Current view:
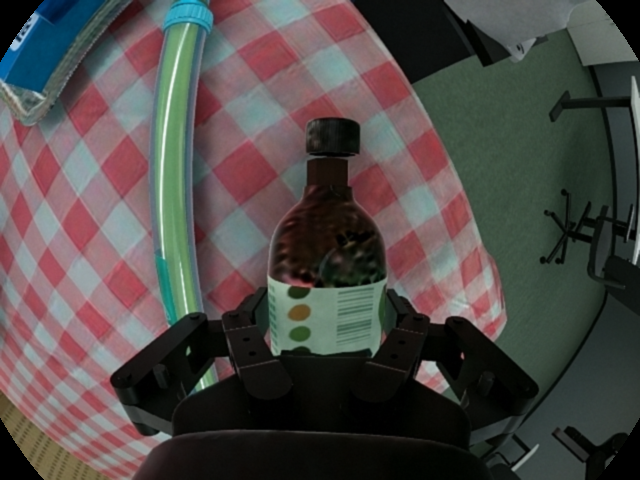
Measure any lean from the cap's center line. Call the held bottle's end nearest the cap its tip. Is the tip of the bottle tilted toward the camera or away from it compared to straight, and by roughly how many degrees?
Away from the camera, 8°
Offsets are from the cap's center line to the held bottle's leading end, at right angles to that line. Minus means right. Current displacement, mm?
2.2 mm
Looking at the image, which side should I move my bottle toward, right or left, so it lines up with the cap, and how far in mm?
Right, 2.2 mm
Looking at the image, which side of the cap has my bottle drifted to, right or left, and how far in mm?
Left, 2.2 mm
